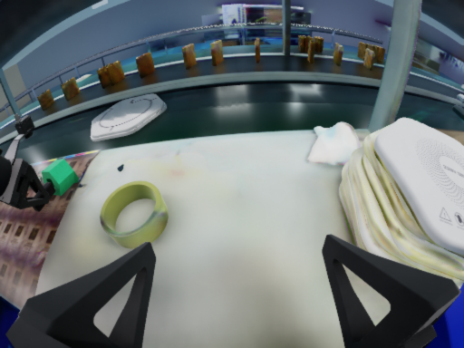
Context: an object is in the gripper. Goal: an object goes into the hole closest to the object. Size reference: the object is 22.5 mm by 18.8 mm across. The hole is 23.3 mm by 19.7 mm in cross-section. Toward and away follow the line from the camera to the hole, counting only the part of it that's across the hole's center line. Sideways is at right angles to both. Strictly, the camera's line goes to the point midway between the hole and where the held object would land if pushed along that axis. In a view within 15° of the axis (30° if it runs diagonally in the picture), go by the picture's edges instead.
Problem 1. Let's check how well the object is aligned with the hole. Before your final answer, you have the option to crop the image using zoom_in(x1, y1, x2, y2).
zoom_in(0, 140, 100, 240)
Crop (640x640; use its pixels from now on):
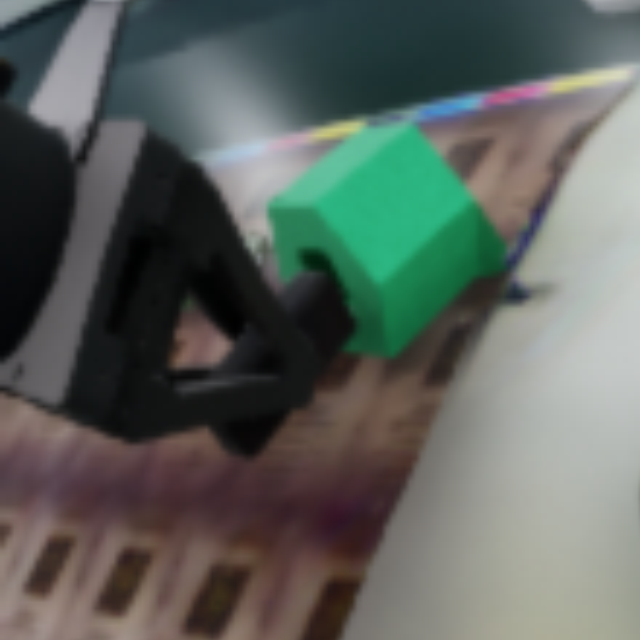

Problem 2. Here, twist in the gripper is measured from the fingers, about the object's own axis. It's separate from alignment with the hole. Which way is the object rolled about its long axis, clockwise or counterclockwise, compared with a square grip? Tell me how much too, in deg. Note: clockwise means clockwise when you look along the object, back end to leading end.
Unclear from this view: somewhere between 27.0° clockwise and 10.0° counterclockwise. I'd look again from closer, or from another side.

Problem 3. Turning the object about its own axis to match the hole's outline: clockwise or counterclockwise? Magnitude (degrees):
Can't tell exactly from this view: probably between 27.0° clockwise and 10.0° counterclockwise. A closer look or another angle would help.

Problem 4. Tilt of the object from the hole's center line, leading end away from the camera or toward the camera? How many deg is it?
away, 0.2°

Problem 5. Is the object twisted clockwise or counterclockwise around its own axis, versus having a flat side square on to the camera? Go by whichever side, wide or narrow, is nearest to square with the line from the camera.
clockwise

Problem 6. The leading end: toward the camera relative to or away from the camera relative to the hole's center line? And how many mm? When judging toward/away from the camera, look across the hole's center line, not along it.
Can't tell exactly from this view: probably between 6 mm toward and 13 mm away. I'd look again from closer, or from another side.

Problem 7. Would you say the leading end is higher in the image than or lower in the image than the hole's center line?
lower

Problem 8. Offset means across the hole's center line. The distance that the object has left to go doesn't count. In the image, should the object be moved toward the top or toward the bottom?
Top

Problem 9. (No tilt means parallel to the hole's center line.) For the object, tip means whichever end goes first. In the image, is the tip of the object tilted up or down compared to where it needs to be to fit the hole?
up

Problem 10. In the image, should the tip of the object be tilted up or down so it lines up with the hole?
down

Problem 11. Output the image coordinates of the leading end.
[332, 295]

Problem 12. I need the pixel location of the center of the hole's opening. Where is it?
[326, 282]

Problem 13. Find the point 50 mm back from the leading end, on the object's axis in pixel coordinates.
[234, 413]

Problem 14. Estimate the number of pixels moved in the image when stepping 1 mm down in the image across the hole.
3.3

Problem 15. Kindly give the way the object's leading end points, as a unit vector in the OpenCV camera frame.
[0.06, -0.61, 0.79]

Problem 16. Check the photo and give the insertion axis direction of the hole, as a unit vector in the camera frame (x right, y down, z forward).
[0.10, -0.54, 0.84]

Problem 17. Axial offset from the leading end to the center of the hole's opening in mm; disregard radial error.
1 mm

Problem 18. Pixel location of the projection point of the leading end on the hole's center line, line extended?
[323, 284]

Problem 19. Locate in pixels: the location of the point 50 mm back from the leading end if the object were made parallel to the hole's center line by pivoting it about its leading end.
[224, 401]
